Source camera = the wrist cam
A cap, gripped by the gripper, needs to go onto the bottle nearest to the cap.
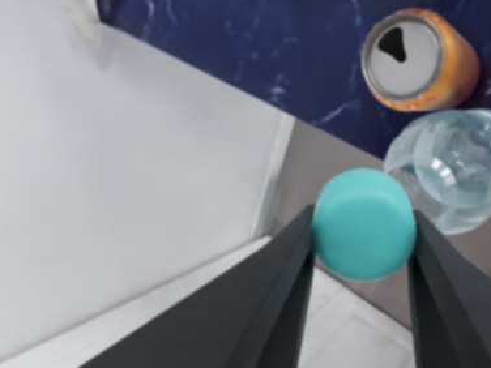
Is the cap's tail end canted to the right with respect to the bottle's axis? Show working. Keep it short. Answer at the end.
Leading end at (363, 213)
10 mm back along its center line: (363, 227)
If it were straight, that would be at (348, 222)
The difference has a component of 13.1 px to the right
At about 3.01 px/mm, that's 13.1 / 3.01 = 4.4 mm
Its tail end leans asin(4.4 / 10) = 26° that way, so its leading end points to the left
So: yes
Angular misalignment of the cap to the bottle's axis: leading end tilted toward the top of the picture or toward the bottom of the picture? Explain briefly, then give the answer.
Leading end at (363, 213)
10 mm back along its center line: (363, 227)
If it were straight, that would be at (348, 222)
The difference has a component of 4.0 px toward the bottom of the picture
At about 3.18 px/mm, that's 4.0 / 3.18 = 1.3 mm
Its tail end leans asin(1.3 / 10) = 7° that way, so its leading end points toward the top of the picture
So: up
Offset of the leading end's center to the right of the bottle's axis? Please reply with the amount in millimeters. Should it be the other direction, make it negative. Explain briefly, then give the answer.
Leading end at (363, 213), bottle at (417, 193)
Gap along the axis ≈ 34.6 mm
Pushed straight on, it lands at (399, 191)
Its miss has a component of 18.7 px to the left
Scale that way ≈ 2.36 px/mm
Offset = 18.7 / 2.36 = 7.9 mm
So: -7.9
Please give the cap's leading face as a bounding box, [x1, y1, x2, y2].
[315, 168, 410, 256]
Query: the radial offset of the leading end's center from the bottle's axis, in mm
7.9 mm
